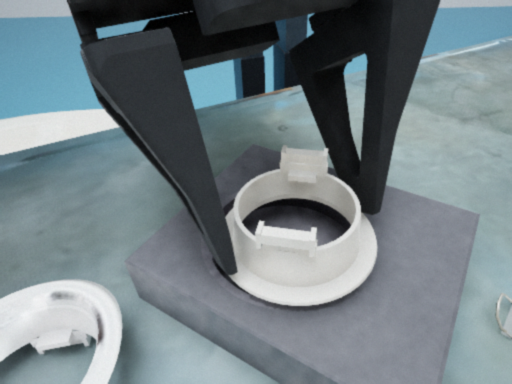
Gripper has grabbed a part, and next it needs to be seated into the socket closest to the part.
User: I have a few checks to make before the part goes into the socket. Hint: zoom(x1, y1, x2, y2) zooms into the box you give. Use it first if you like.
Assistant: zoom(110, 84, 410, 384)
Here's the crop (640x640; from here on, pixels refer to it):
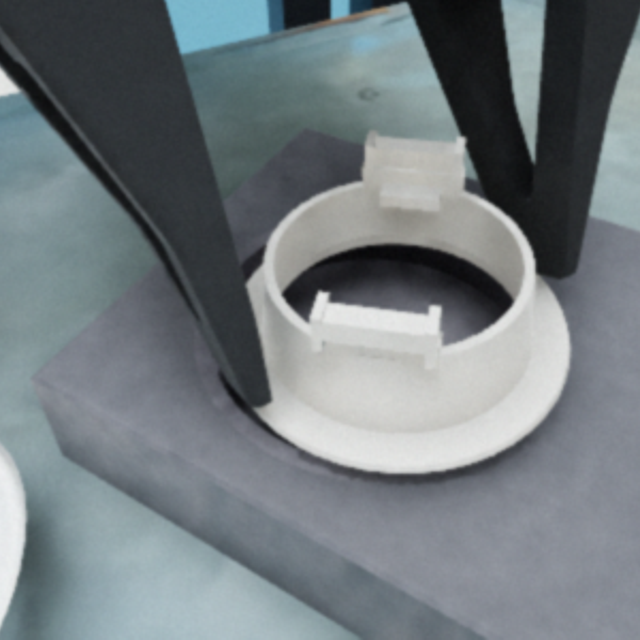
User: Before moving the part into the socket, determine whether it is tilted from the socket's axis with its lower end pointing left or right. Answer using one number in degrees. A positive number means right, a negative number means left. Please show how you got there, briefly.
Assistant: Lower end at [395, 329]
20 mm back along its center line: [397, 248]
If it were straight, that would be at [399, 249]
The difference has a component of 2.0 px left
At about 5.96 px/mm, that's 2.0 / 5.96 = 0.3 mm
Its back end leans asin(0.3 / 20) = 1° that way, so its lower end points right
Answer: 1
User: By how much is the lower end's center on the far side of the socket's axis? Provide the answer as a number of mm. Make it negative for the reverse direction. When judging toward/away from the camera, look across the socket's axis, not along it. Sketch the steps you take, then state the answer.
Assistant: Lower end at [395, 329], socket at [375, 320]
Gap along the axis ≈ 3.0 mm
Pushed straight in, it lands at [394, 340]
Its miss has a component of 19.6 px closer to the camera
Scale that way ≈ 3.92 px/mm
Offset = 19.6 / 3.92 = 5.0 mm
Answer: -5.0
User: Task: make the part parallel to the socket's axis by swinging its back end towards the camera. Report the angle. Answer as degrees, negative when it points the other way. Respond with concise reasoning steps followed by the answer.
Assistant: If it were straight, the part would be seen about 42° from end-on
It's seen about 43° from end-on
Its back end leans 43 - 42 = 1° farther from the camera, so its lower end points closer to the camera
Answer: 1
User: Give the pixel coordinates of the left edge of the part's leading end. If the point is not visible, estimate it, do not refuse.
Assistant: [230, 323]
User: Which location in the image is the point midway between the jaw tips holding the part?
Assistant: [410, 330]
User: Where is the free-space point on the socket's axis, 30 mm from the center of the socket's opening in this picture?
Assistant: [378, 198]
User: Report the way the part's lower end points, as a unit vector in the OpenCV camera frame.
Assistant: [0.05, 0.77, 0.64]
